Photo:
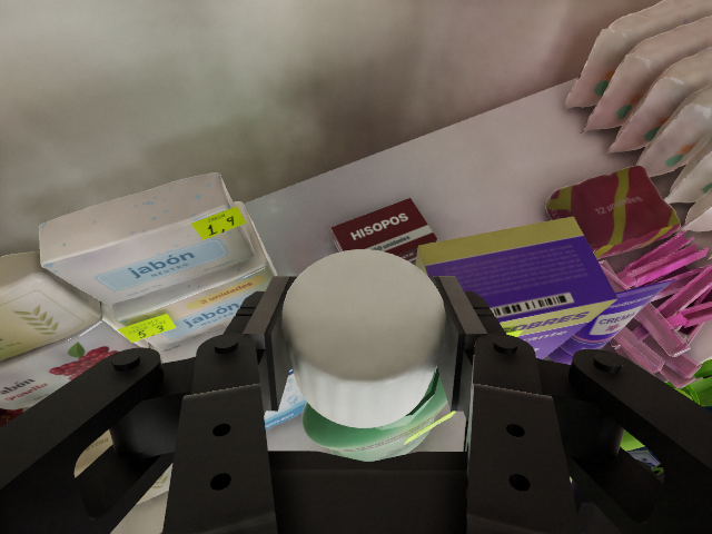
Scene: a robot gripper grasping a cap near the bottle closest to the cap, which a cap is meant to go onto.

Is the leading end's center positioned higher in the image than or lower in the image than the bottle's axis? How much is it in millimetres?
Lower, 2.0 mm
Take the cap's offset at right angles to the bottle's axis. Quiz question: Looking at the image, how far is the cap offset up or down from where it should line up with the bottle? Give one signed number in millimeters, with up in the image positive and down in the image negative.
-2.0 mm
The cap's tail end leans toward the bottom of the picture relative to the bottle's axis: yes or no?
No
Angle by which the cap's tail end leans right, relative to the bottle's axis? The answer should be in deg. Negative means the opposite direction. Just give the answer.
2
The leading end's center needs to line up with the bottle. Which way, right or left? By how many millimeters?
Right, 7.5 mm
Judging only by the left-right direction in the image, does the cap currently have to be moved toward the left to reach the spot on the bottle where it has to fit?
No
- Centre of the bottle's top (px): (385, 362)
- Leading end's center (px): (362, 361)
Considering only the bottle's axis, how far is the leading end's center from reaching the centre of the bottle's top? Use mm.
Hard to tell when looking along the axis: probably 5 to 21 mm. A look from the side would settle it.
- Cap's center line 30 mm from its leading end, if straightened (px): (360, 331)
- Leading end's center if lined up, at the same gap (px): (386, 355)
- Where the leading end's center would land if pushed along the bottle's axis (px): (363, 368)
